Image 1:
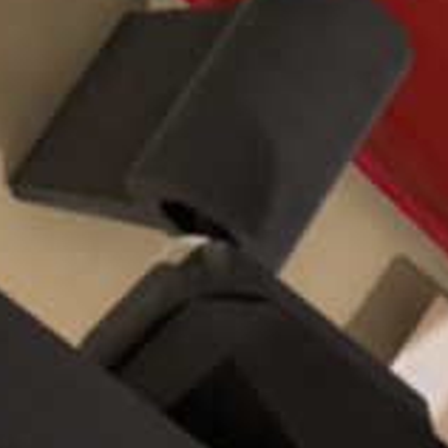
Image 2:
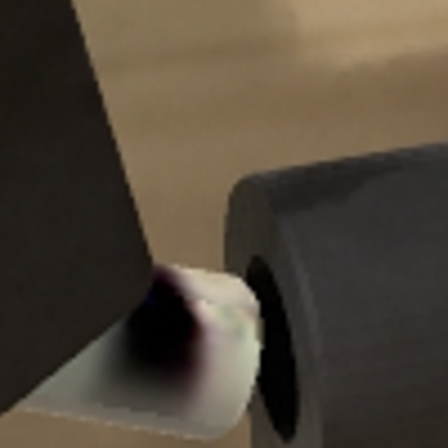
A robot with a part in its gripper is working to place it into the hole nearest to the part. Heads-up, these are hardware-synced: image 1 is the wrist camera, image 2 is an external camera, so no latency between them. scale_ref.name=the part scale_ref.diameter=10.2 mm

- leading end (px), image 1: (208, 256)
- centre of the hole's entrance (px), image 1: (200, 228)
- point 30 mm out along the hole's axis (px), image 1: (67, 434)
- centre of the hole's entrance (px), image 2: (271, 349)
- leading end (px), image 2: (245, 362)
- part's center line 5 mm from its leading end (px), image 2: (171, 349)
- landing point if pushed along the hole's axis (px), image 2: (282, 356)
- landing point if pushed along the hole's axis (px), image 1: (218, 240)
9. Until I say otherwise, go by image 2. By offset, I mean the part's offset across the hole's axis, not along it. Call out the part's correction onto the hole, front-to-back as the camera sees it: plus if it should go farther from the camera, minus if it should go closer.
+2.6 mm
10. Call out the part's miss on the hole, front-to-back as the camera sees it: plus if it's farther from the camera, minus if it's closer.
-2.6 mm
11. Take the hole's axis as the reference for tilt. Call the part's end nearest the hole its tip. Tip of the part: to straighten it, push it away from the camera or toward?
Toward
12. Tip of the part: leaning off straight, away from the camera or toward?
Away
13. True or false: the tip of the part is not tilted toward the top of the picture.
True
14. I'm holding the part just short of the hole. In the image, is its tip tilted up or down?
Down
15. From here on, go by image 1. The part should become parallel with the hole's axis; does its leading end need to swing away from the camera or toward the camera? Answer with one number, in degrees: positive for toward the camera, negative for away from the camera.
20
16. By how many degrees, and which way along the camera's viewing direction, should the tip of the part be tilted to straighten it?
20° toward the camera
